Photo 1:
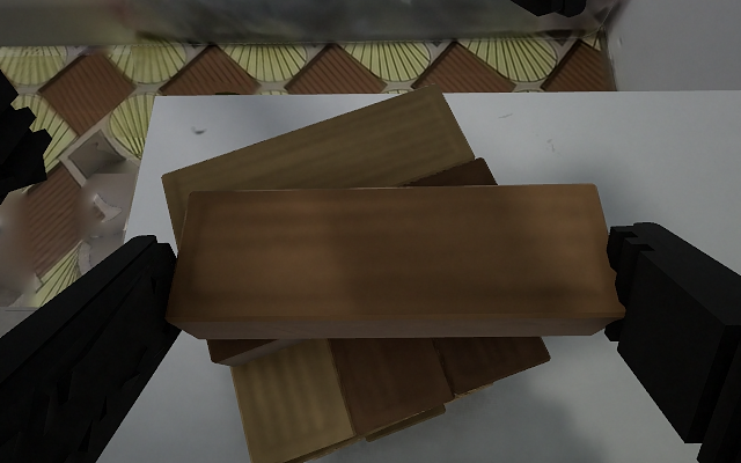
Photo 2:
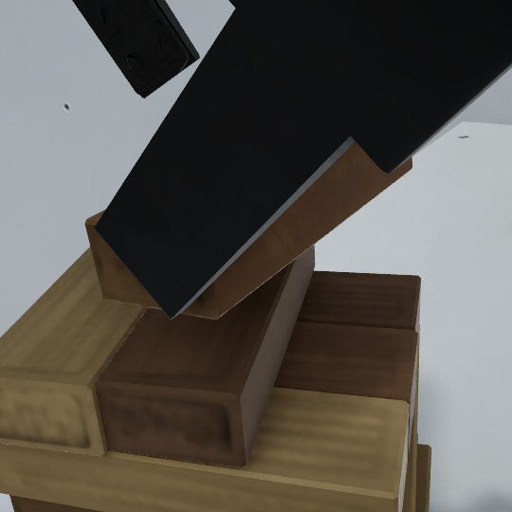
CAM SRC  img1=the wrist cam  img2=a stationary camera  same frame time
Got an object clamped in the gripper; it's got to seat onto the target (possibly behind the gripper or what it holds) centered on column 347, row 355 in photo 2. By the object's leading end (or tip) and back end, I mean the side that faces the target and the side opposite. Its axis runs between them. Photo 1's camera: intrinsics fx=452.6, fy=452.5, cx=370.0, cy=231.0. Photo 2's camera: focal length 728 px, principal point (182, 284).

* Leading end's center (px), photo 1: (390, 276)
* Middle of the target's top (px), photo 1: (389, 363)
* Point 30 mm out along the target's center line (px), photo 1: (388, 349)
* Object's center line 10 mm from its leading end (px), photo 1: (391, 255)
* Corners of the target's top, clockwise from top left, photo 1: (323, 331), (418, 297), (459, 397), (356, 437)
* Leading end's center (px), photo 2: (276, 227)
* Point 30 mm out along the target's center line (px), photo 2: (346, 194)
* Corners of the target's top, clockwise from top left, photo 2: (296, 319), (417, 327), (411, 399), (271, 386)
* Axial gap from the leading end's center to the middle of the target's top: 22 mm
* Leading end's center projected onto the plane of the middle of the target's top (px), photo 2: (283, 335)
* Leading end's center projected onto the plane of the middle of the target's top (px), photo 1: (390, 301)

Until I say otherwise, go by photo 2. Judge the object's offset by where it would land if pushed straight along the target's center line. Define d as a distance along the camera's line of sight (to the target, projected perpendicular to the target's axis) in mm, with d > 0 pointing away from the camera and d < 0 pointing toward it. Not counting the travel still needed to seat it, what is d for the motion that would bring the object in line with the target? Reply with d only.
-7

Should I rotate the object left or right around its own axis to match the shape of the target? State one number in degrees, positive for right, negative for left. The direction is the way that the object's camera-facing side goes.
19

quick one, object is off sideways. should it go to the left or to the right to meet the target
to the right

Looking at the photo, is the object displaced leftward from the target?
Yes

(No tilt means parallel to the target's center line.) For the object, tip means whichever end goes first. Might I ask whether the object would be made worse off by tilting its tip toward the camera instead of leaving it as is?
Yes

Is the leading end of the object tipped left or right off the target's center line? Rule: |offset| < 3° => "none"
Right

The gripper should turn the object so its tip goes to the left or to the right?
So the tip goes to the left.
